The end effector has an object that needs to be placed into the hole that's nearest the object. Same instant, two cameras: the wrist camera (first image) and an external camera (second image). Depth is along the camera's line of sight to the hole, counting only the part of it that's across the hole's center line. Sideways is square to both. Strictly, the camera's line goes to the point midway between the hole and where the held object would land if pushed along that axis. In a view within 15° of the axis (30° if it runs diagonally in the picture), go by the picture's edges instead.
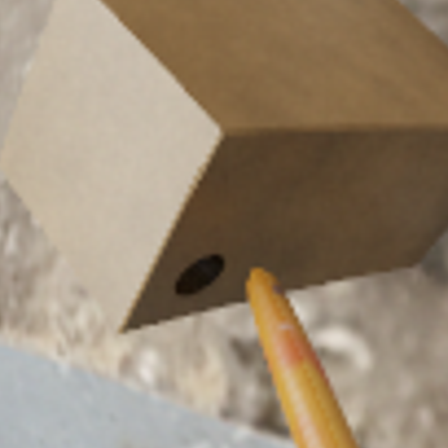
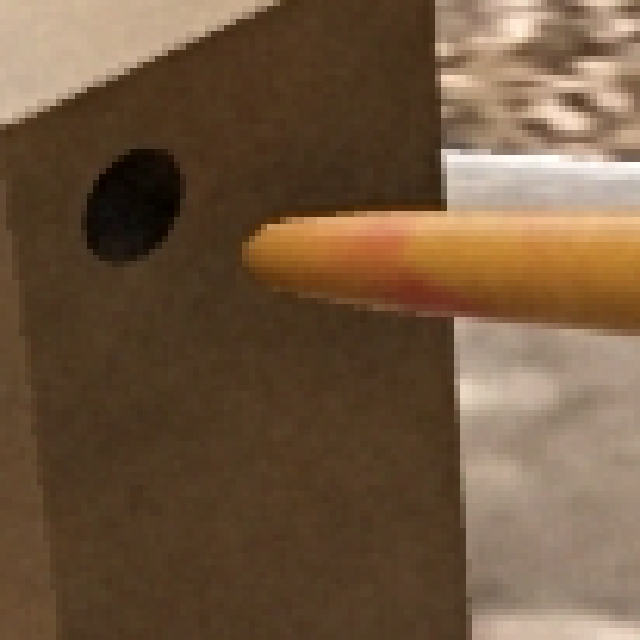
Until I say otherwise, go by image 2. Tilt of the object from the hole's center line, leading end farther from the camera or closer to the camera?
farther
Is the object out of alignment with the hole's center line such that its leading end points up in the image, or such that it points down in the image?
down
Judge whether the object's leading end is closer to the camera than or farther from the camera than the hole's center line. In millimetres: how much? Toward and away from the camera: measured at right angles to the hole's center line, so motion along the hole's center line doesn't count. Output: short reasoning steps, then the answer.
Image 2: leading end at (254, 254), hole at (134, 206)
Image 1: leading end at (257, 272), hole at (199, 275)
Let g be the gap along the axis, d the offset away from image 2's camera, and s the offset downward in image 2
s ≈ -1.3 mm
In image 2 it looks 8.7 mm out along the axis: 0.71 g + 0.7 d = 8.7
In image 1 it looks 6.7 mm across the axis (right is positive): 1.0 d - 0.04 s = 6.7
Solving: g = 5.7 mm, d = 6.6 mm
Answer: 6.6 mm farther
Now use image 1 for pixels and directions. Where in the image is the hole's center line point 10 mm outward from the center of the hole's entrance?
(237, 324)
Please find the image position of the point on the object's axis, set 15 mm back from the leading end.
(287, 348)
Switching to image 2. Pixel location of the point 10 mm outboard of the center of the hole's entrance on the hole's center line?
(226, 261)
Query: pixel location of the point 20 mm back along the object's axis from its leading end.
(437, 264)
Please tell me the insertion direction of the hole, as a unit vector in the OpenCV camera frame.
[-0.66, -0.39, 0.64]
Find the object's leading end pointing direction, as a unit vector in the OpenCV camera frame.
[-0.63, -0.05, 0.78]
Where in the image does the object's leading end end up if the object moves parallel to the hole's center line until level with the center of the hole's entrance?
(202, 223)
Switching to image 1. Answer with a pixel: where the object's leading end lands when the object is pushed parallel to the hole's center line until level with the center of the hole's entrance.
(235, 245)
